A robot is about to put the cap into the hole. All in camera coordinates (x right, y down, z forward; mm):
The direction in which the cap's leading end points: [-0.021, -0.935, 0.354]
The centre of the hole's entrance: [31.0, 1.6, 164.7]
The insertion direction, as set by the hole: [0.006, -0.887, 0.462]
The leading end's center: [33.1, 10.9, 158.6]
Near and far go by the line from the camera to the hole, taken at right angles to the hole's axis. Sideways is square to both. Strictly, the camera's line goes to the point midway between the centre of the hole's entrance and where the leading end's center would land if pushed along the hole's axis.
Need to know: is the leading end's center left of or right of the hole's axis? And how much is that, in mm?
2.4 mm right
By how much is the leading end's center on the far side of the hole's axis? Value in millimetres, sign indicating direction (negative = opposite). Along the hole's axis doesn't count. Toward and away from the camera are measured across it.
-0.7
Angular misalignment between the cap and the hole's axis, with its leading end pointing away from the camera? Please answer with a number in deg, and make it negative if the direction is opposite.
-7.0
